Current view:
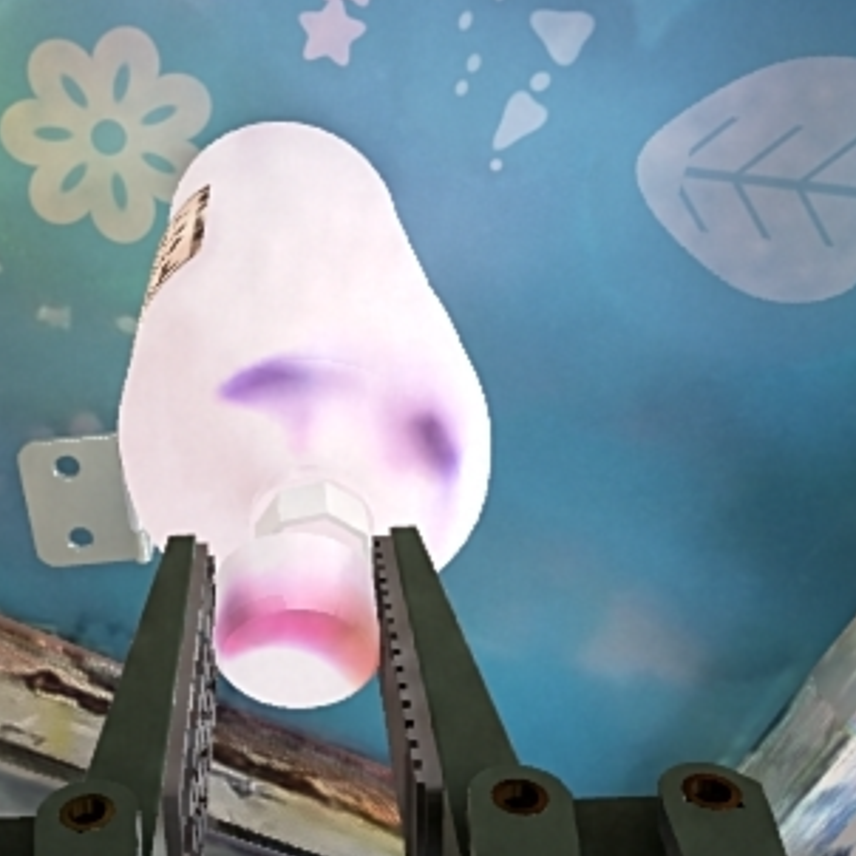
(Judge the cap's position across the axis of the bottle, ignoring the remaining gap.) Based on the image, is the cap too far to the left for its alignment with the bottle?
Yes
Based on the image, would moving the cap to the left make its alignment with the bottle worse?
Yes
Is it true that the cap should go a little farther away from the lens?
Yes
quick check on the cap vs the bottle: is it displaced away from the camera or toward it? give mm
toward the camera, 3.2 mm
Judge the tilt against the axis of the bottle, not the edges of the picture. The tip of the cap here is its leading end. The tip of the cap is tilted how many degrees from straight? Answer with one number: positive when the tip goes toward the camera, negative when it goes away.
+14°
